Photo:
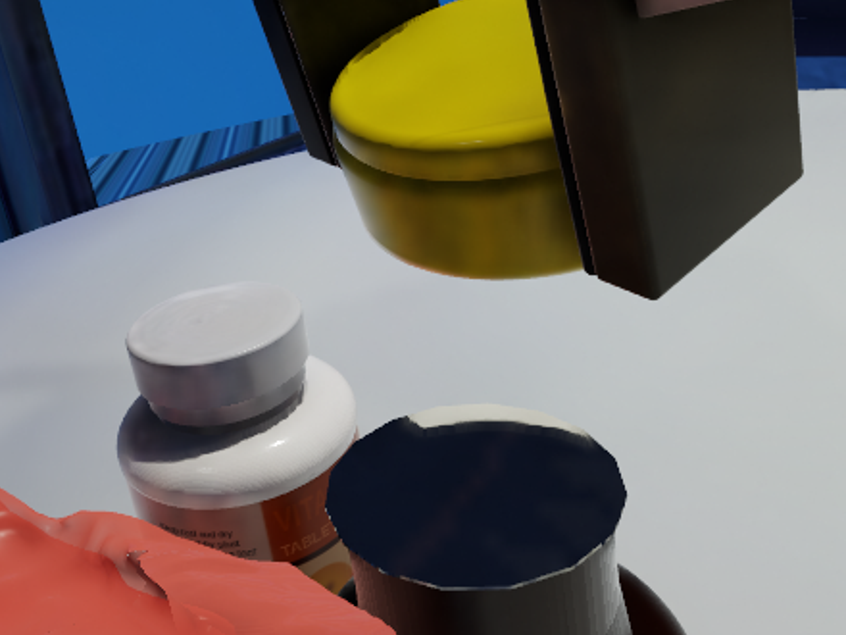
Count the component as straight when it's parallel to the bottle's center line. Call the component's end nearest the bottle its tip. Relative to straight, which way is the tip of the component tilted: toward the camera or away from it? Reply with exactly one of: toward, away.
away
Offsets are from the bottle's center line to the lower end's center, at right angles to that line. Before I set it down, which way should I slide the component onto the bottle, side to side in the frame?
Left
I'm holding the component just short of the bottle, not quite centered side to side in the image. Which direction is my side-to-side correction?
Leftward.
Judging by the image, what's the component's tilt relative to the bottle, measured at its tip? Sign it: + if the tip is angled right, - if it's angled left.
5.0°
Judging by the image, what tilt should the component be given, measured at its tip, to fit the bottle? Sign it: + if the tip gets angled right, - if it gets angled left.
-5.0°
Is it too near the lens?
No
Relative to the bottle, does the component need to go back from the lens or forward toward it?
Forward toward the lens, 3.1 mm.
